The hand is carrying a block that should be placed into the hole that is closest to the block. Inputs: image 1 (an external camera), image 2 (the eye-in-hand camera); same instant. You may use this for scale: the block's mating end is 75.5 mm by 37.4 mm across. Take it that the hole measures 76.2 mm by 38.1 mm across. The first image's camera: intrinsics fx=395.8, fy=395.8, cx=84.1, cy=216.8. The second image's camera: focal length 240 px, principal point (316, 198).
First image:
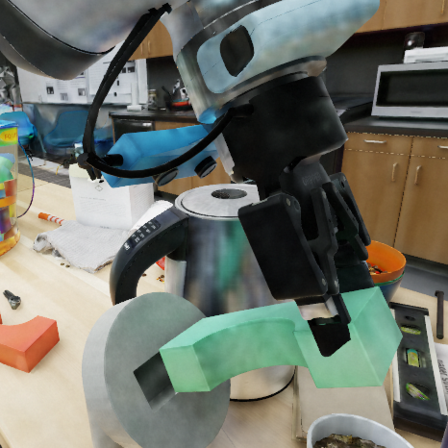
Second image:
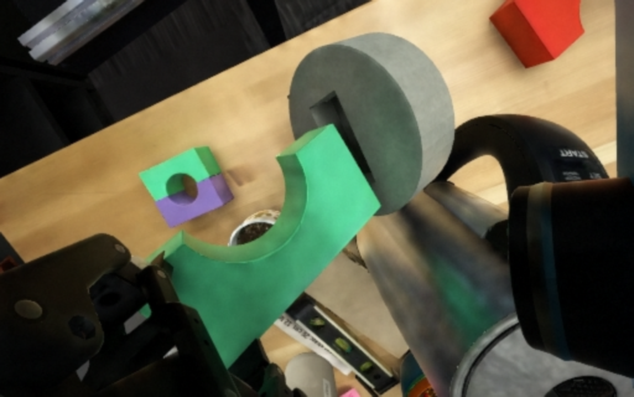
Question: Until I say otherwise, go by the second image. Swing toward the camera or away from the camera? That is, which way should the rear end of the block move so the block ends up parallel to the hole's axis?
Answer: Toward
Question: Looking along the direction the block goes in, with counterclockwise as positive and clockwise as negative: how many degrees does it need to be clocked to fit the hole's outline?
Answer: 5°
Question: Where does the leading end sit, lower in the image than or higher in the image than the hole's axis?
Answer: Lower
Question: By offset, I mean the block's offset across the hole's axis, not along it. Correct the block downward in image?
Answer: No
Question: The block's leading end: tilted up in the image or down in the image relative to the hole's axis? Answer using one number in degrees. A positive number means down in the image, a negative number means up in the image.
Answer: -9
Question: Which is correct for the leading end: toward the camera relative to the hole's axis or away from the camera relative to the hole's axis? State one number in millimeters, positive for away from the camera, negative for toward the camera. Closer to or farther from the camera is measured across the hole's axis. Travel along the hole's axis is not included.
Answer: -2.6
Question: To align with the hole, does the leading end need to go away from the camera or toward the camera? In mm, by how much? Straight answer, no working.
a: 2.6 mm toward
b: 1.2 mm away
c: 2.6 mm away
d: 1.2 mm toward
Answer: c
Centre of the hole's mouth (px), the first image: (171, 368)
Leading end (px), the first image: (189, 352)
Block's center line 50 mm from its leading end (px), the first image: (238, 346)
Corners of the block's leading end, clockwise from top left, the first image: (157, 349), (202, 318), (217, 355), (174, 392)
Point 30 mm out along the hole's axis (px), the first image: (194, 366)
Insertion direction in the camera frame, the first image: [-0.44, 0.37, 0.82]
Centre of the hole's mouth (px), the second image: (341, 144)
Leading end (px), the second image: (344, 168)
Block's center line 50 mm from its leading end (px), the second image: (299, 209)
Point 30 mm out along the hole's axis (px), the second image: (314, 159)
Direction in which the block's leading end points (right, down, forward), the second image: [0.69, -0.64, 0.34]
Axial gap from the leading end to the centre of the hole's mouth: 11.4 mm
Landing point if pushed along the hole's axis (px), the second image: (354, 162)
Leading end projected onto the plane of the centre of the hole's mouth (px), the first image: (181, 353)
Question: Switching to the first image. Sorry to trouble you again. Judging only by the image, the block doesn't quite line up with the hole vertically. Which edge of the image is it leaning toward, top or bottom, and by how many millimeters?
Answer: Top, 11.9 mm
